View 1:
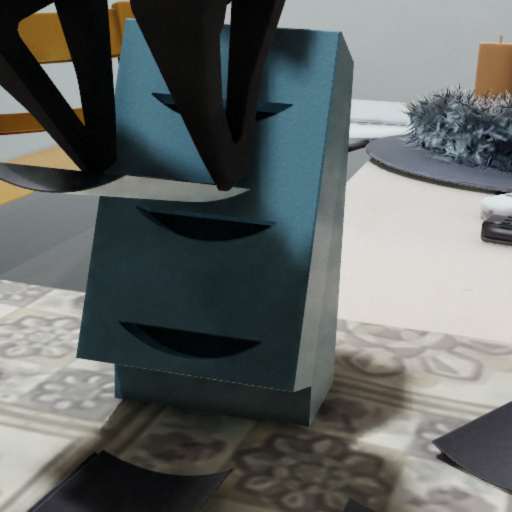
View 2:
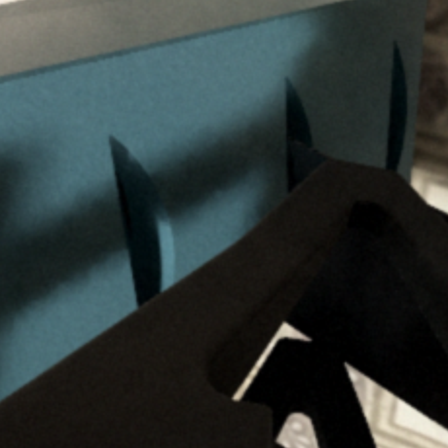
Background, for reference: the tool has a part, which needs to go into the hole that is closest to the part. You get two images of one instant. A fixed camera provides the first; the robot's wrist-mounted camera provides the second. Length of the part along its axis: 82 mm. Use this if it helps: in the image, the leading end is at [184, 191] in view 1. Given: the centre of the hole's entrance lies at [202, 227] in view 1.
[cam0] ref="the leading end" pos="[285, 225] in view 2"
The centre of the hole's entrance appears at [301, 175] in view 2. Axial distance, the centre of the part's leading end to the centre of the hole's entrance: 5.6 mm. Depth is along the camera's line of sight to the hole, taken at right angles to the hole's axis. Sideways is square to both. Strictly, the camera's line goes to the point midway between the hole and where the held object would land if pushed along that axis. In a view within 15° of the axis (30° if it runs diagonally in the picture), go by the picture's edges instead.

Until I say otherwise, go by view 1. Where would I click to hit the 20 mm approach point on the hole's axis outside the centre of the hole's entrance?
[186, 220]
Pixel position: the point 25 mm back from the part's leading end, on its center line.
[149, 188]
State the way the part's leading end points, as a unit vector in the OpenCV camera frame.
[0.39, -0.02, 0.92]
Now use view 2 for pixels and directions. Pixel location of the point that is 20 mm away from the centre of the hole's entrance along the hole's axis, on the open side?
[366, 203]
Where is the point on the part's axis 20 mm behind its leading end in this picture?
[358, 267]
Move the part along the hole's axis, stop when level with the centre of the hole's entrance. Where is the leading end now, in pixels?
[268, 216]
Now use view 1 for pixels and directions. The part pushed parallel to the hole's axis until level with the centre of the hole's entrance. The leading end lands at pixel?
[189, 194]
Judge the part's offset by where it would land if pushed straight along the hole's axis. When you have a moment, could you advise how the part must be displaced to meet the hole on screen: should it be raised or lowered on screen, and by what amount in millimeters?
Lowered, 8.7 mm
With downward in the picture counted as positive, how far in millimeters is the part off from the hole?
-8.7 mm
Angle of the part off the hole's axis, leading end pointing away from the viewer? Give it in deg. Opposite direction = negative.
-7
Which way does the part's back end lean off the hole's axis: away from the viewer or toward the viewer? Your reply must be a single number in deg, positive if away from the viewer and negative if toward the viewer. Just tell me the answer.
7
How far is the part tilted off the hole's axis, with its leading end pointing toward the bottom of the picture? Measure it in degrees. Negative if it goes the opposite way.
-10
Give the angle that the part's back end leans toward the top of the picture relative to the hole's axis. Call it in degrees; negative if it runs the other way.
-10
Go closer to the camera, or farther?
Closer.
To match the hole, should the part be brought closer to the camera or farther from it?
Closer
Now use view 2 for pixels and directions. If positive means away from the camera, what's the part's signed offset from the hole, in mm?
-4.3 mm
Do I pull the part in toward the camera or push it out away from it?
Push it out away from the camera, 4.3 mm.
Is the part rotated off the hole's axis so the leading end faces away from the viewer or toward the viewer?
Toward
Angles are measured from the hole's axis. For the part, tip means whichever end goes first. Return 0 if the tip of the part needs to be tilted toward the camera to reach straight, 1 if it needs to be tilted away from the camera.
1
